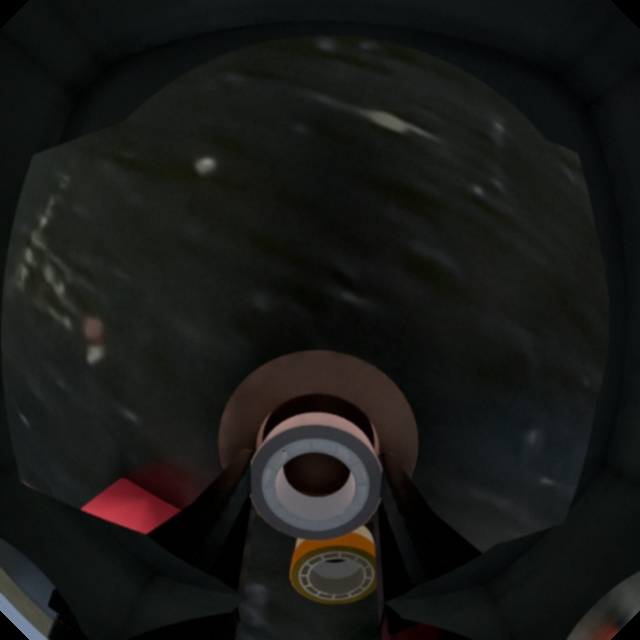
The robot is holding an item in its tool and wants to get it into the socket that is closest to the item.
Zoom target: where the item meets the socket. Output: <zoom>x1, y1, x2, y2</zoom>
<zoom>170, 360, 380, 570</zoom>
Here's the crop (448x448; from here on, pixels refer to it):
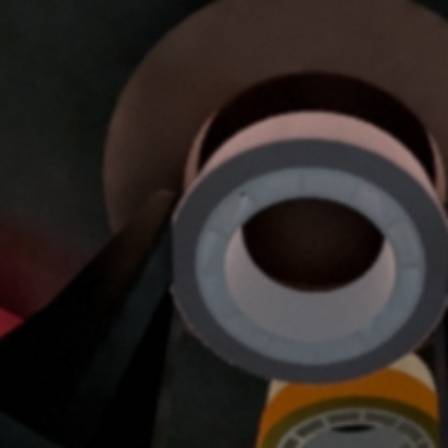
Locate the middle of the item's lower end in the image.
(313, 231)
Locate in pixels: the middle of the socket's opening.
(314, 198)
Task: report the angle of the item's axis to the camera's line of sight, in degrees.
22.6°
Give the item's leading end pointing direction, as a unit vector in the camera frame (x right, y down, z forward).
[0.02, 0.11, 0.99]
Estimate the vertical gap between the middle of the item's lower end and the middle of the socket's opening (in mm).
0.6 mm
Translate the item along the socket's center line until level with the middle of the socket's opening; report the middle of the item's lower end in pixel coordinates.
(313, 229)
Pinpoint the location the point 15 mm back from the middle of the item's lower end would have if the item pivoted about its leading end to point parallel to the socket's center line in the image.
(310, 267)
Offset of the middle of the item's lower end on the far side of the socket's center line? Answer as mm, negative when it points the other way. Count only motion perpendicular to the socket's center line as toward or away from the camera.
6.1
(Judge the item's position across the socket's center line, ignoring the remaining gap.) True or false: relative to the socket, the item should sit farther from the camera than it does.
False
